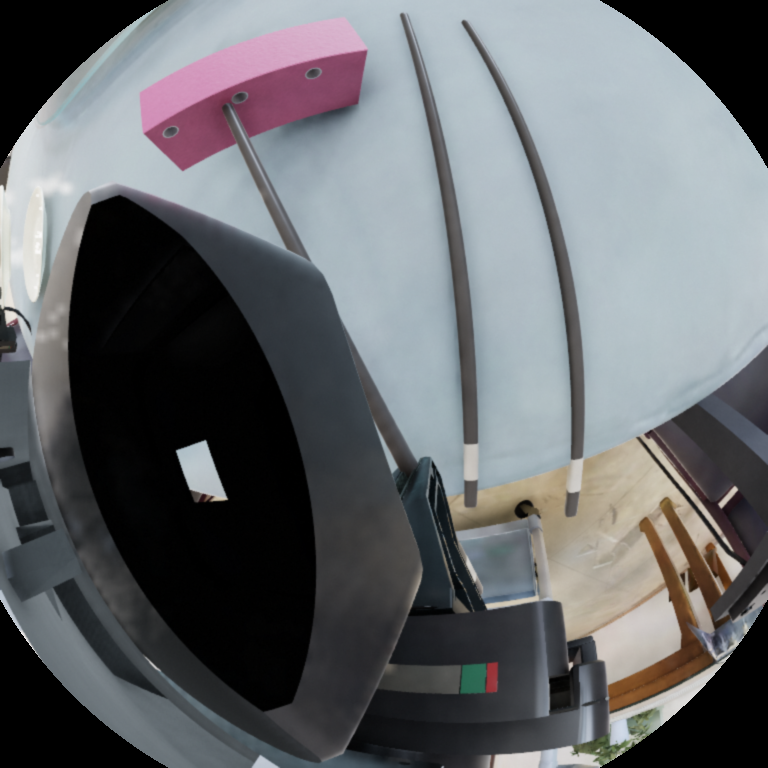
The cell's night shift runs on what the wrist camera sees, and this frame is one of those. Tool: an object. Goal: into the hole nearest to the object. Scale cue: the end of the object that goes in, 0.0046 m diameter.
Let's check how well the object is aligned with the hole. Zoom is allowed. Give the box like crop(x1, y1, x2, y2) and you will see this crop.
crop(190, 70, 290, 170)
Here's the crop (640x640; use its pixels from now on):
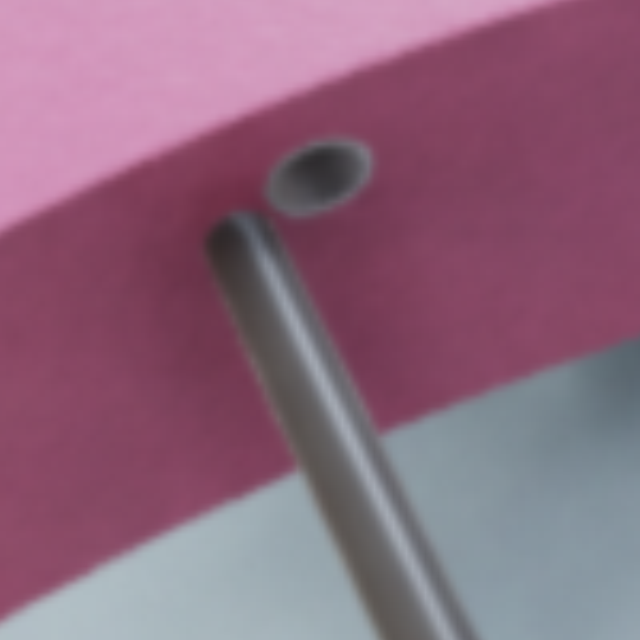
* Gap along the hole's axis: 1 mm
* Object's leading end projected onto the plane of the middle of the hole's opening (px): (230, 220)
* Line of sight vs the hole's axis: 44°

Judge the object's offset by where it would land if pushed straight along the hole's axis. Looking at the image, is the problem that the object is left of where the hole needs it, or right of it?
It's left of it.
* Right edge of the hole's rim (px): (364, 160)
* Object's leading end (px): (232, 227)
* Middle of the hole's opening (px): (318, 177)
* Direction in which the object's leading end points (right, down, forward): [-0.43, -0.85, -0.32]
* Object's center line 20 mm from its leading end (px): (334, 443)

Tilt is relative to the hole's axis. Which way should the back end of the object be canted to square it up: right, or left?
It should be canted left.

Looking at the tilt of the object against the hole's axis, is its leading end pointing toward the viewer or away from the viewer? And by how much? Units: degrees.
Toward, 4°
